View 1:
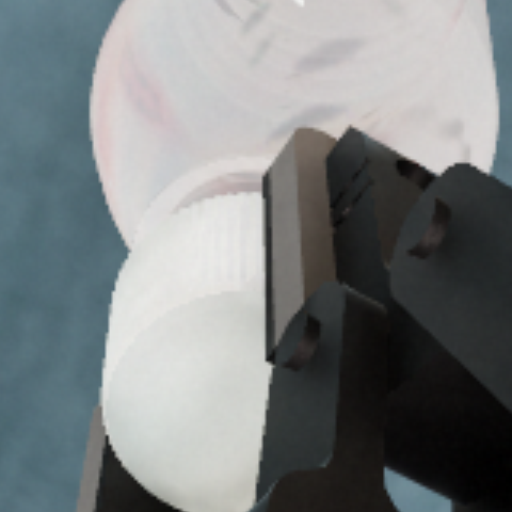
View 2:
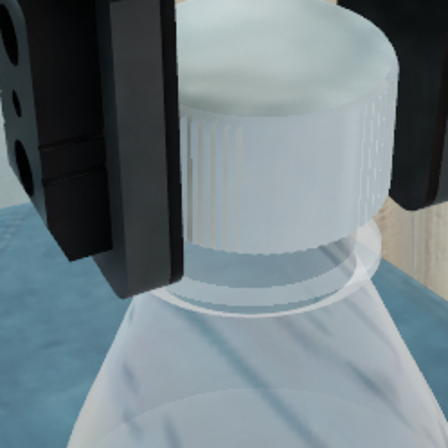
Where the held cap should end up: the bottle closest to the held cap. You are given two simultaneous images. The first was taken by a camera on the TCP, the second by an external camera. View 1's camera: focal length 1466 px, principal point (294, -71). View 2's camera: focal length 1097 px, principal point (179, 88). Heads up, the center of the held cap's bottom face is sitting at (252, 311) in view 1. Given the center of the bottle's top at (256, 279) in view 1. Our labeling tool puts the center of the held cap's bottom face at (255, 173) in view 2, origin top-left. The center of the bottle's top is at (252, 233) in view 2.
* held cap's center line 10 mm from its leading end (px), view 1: (252, 366)
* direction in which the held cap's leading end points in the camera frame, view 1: [-0.03, -0.37, 0.93]
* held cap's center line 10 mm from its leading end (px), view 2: (256, 103)
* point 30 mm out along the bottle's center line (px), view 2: (245, 5)
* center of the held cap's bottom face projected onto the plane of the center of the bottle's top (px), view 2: (257, 233)
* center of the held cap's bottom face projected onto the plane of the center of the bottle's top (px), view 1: (260, 276)
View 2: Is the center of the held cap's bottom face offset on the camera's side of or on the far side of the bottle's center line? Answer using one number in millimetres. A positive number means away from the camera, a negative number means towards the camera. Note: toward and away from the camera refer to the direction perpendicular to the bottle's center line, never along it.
0
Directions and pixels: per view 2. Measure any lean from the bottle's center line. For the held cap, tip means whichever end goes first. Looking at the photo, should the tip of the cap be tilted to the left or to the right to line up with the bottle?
To the right.
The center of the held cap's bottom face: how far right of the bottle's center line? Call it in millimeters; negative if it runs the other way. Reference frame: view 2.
1
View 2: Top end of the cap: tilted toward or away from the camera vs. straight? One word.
toward
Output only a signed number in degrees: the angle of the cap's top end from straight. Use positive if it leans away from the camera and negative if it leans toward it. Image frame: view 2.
-8.6
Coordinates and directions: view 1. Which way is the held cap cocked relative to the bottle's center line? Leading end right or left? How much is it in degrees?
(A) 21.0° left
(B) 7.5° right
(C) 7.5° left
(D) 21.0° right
C
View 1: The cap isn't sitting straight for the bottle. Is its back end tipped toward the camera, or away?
Away
